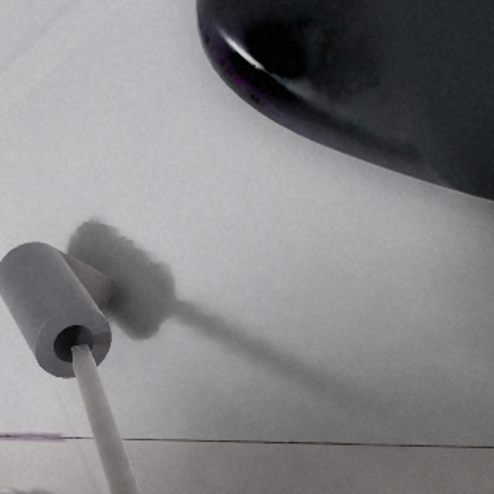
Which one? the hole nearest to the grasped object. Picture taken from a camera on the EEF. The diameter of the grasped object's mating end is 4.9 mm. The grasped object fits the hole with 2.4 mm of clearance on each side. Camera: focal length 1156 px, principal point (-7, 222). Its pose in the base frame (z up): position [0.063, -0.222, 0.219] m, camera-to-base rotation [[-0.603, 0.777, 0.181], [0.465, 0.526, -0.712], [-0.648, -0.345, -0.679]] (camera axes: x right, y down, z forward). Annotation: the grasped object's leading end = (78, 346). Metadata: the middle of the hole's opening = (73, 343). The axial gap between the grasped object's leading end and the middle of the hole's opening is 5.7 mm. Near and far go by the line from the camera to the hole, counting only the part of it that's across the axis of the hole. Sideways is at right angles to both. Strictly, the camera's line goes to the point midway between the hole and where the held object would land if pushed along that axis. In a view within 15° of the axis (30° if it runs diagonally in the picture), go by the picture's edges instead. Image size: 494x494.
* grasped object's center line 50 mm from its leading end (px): (110, 447)
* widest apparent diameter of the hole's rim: 42 px
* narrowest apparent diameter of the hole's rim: 35 px
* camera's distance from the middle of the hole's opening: 26.3 cm
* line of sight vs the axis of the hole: 35°
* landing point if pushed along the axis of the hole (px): (70, 334)
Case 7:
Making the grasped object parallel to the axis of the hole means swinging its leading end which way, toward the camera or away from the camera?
toward
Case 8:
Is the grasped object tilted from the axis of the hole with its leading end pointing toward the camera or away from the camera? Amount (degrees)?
away, 14°
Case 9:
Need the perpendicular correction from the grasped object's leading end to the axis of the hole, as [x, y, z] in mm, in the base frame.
[1.5, 0.7, -2.2]
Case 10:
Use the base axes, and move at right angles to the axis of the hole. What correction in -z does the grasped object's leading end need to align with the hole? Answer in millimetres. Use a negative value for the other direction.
2.2
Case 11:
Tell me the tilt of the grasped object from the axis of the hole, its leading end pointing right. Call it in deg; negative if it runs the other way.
6
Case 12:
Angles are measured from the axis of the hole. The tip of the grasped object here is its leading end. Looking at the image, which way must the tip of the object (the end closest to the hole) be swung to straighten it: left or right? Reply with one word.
left
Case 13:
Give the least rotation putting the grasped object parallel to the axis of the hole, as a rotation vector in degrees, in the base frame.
[-15, 0, 0]
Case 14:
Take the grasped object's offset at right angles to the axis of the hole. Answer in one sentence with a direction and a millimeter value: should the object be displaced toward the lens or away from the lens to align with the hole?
It should be displaced 2.7 mm away from the lens.
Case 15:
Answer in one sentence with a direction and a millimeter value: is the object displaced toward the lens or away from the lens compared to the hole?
It is displaced 2.7 mm toward the lens.
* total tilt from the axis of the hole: 15°
